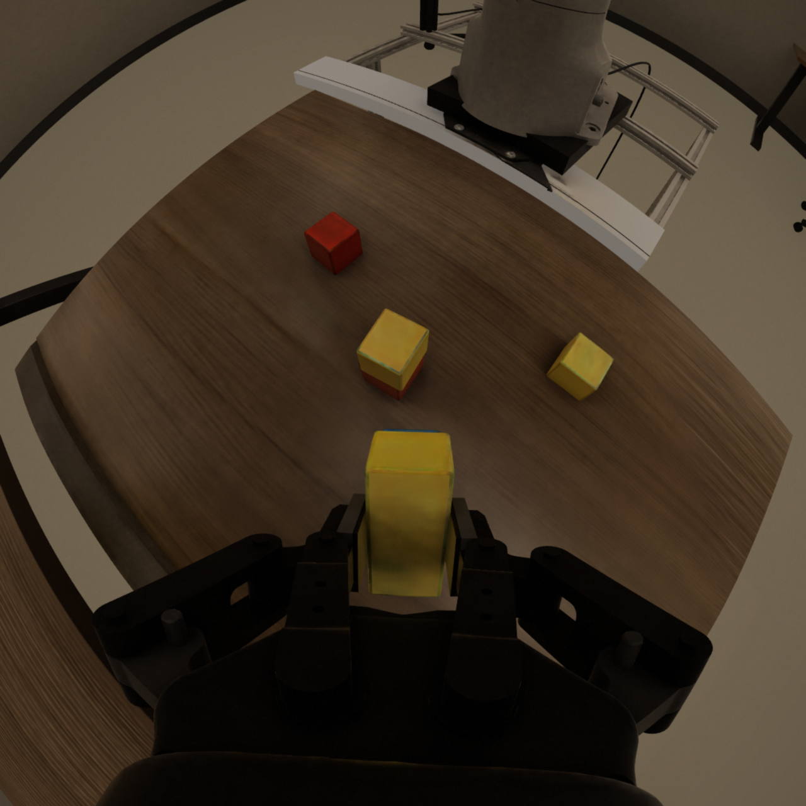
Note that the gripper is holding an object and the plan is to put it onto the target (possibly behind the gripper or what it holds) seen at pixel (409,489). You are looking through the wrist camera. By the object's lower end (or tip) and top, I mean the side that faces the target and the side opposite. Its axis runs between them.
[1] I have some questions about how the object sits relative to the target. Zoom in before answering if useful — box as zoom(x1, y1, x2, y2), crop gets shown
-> zoom(270, 390, 540, 660)
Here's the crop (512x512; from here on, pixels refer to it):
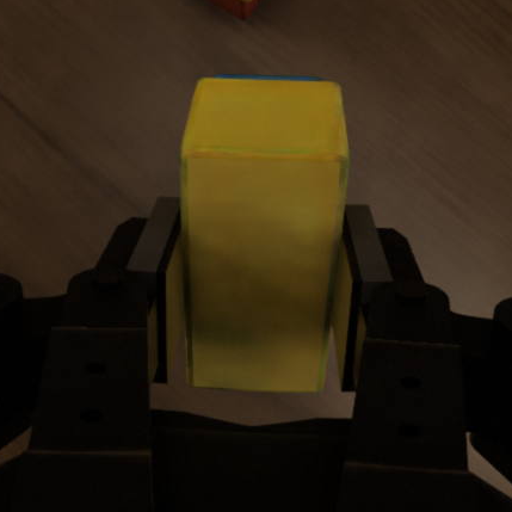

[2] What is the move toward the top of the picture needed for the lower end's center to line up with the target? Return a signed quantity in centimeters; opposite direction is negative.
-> 0.4

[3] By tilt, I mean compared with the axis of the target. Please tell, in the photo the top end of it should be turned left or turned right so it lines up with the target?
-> right

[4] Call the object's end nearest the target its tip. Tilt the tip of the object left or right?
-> Left

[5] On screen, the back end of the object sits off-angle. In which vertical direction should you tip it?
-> Up

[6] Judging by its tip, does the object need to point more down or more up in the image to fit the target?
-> down

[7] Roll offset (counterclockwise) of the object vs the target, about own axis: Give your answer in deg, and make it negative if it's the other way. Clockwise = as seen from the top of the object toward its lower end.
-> -1

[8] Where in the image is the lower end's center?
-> x=263, y=203

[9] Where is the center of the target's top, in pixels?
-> x=263, y=189

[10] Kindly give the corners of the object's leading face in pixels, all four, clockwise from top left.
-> x=196, y=75, x=341, y=80, x=320, y=307, x=199, y=302

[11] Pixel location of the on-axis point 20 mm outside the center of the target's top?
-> x=264, y=185

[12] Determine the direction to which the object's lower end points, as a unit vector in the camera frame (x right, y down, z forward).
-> [0.04, -0.36, 0.93]

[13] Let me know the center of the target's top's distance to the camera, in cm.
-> 19.5 cm

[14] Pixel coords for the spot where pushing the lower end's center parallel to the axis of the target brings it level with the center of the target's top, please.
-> x=263, y=206
